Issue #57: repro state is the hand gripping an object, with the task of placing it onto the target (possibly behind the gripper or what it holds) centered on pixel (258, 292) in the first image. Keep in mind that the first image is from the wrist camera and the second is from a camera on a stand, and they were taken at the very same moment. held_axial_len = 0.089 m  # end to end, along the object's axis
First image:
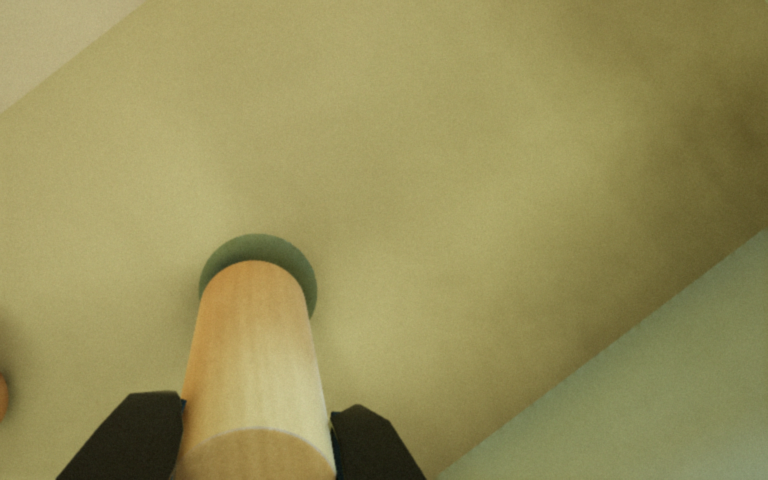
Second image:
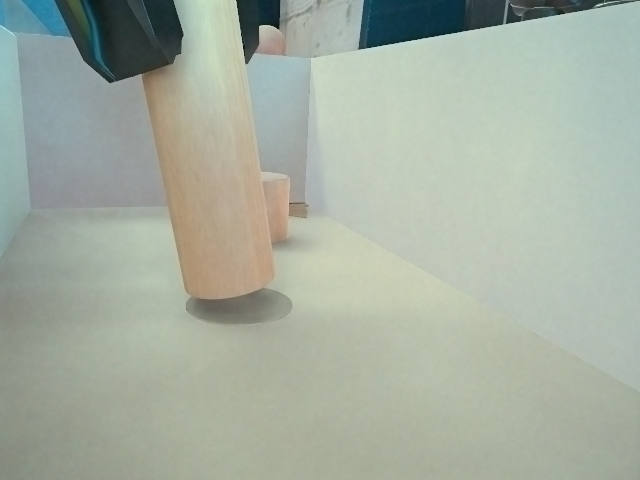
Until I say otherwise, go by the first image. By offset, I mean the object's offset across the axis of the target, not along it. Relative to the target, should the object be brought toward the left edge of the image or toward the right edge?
It should be brought toward the right edge.
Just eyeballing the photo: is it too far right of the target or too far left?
It's too far left.
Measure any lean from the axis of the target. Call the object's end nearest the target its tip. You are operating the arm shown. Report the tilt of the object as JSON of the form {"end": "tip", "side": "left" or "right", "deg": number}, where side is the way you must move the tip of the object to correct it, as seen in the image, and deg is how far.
{"end": "tip", "side": "right", "deg": 6.0}
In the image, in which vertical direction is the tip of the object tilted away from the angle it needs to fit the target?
Up
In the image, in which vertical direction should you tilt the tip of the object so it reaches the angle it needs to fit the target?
Down
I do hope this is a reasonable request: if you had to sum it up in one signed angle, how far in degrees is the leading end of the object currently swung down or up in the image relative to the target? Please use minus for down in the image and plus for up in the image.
+7.9°
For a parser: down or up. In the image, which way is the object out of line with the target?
down
